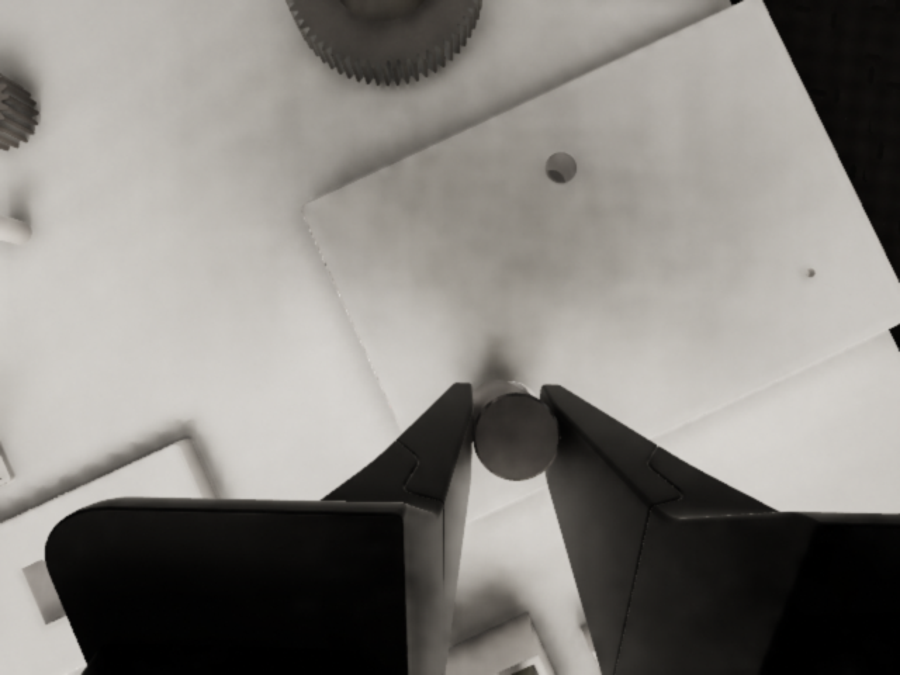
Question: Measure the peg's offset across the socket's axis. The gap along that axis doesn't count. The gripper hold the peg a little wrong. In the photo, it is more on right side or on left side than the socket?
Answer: Left side

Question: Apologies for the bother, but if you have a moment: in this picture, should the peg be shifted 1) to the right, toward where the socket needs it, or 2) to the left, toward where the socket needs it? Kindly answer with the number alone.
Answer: 1

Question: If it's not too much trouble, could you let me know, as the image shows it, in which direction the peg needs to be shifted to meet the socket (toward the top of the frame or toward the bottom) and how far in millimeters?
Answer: Toward the bottom of the frame, 1 mm
